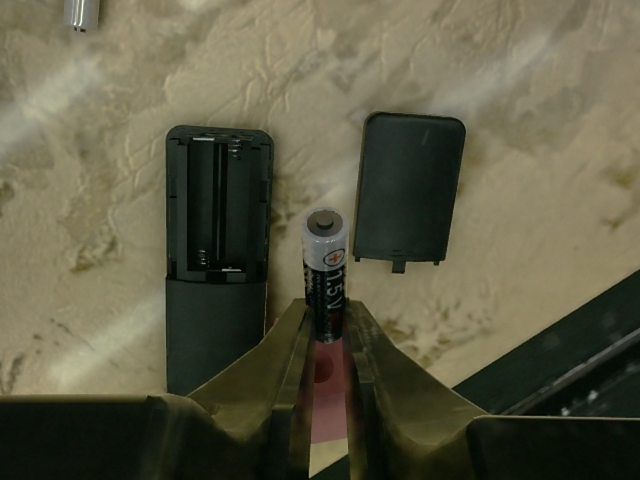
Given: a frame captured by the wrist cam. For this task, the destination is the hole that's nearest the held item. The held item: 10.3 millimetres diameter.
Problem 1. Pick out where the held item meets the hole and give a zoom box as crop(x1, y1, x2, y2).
crop(240, 220, 460, 440)
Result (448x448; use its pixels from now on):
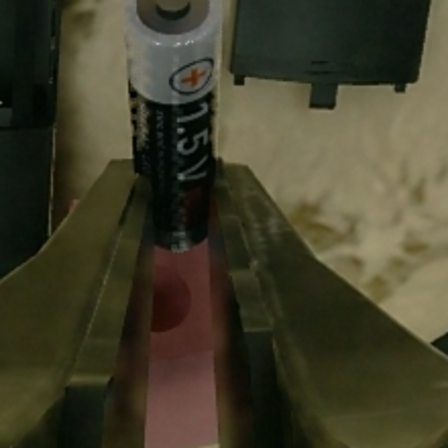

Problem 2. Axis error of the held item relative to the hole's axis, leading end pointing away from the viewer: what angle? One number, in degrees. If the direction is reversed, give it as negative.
3

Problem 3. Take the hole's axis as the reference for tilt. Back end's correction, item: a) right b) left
a

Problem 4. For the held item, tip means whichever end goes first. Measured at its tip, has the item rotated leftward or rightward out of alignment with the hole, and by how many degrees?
Rightward, 8°

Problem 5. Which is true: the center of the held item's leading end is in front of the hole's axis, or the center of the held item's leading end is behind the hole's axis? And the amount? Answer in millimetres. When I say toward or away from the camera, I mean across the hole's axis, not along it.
0 mm

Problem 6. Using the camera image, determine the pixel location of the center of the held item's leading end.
(175, 218)

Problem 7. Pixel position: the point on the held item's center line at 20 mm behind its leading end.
(174, 132)

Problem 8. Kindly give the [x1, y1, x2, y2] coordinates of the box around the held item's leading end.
[137, 185, 214, 252]

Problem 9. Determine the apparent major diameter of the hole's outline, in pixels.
74

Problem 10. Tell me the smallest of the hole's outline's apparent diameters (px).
67

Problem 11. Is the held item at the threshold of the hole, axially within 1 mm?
No

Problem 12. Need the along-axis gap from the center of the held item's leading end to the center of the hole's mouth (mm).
23

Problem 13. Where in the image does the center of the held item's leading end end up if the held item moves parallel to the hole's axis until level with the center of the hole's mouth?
(154, 299)
